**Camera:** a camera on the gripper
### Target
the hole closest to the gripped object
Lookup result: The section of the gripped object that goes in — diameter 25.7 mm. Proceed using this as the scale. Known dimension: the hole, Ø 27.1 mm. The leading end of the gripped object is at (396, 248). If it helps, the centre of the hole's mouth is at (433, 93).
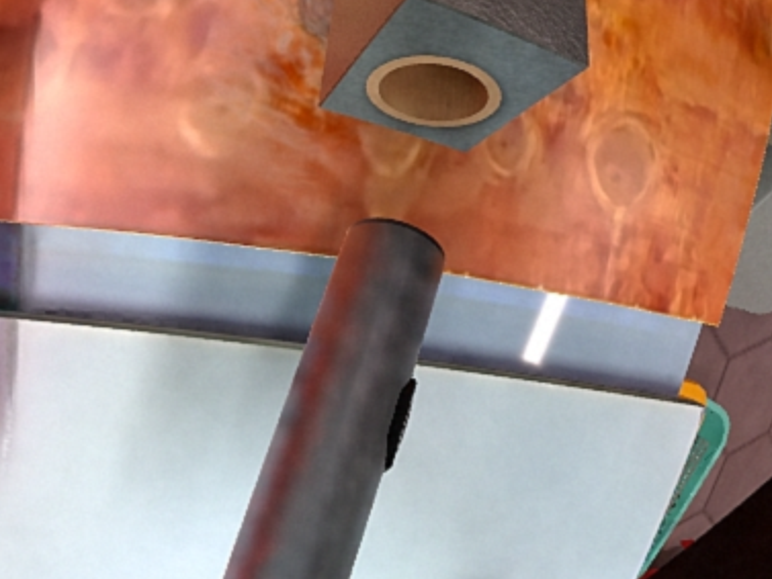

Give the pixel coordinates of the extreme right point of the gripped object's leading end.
(446, 261)
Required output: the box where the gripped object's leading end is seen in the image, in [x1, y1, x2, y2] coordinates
[346, 217, 445, 276]
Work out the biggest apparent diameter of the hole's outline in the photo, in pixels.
110 px
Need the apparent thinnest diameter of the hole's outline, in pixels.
57 px
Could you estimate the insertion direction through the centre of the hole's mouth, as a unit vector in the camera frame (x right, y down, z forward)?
[0.12, -0.99, 0.09]
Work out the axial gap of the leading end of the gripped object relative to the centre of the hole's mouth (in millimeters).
36.5 mm
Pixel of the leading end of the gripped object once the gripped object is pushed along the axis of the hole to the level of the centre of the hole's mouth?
(408, 122)
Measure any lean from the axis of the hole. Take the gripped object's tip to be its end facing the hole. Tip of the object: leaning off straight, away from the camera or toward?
Away
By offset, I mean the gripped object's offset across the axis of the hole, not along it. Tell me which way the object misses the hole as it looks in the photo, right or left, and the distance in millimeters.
Left, 5.8 millimeters
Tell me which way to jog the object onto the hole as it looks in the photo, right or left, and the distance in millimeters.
Right, 5.8 millimeters
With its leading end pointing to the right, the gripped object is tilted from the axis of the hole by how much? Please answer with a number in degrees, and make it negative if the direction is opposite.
10.3
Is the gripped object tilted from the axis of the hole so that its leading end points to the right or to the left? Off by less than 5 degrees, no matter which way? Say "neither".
Right
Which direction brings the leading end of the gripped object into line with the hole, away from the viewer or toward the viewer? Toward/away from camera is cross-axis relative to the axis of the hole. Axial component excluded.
Toward
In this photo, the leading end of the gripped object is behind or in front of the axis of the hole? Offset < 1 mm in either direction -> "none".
Behind
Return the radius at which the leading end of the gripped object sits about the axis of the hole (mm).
16.8 mm
